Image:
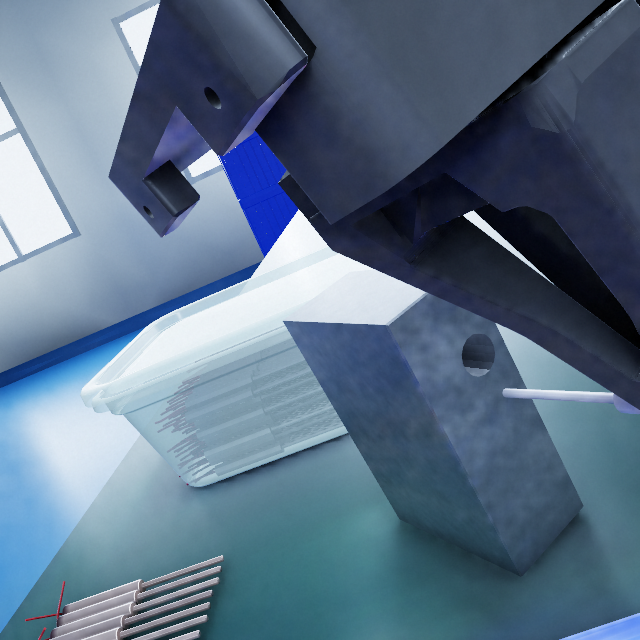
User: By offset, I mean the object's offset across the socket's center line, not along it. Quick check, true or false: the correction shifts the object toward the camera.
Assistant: True
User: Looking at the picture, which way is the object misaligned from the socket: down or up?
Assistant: Down
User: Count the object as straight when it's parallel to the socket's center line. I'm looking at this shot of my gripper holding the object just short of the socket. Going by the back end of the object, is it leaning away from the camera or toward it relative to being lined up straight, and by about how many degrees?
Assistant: Toward the camera, 3.8°
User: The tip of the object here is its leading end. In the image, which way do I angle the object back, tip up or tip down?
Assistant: Tip up
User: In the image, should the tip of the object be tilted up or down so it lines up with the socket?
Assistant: up
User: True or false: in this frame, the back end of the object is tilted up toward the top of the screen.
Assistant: True
